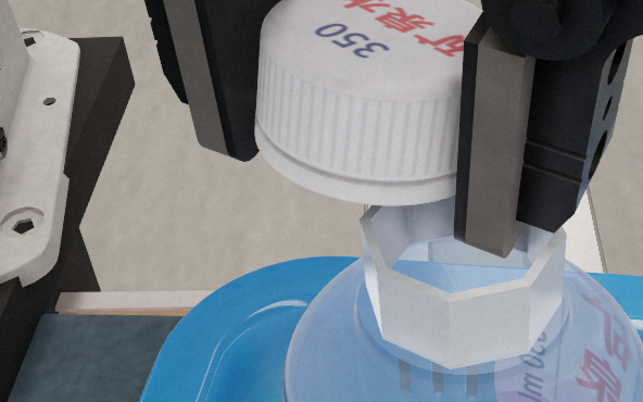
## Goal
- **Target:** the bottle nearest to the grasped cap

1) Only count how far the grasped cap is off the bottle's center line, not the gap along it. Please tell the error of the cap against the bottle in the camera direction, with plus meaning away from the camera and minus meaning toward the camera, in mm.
+10 mm
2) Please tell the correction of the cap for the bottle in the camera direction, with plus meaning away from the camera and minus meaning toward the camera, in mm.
-10 mm
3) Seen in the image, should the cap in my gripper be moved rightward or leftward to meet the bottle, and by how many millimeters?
Rightward, 11 mm
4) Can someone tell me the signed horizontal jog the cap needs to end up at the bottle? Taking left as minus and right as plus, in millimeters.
+11 mm
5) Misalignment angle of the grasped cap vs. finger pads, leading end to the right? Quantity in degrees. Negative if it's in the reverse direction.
0
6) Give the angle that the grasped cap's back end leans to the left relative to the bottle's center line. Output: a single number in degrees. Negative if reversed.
-9
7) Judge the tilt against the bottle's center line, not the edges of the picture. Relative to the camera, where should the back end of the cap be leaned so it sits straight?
Toward the camera
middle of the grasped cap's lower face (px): (373, 138)
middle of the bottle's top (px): (459, 226)
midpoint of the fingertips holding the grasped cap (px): (376, 126)
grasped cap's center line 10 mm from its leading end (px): (380, 74)
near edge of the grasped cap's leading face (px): (375, 207)
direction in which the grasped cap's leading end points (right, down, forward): [-0.05, 0.83, 0.55]
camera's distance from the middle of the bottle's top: 14.3 cm
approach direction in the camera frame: [0.13, 0.76, 0.64]
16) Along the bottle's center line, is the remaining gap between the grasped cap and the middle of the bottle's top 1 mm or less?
no
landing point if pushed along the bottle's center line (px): (377, 183)
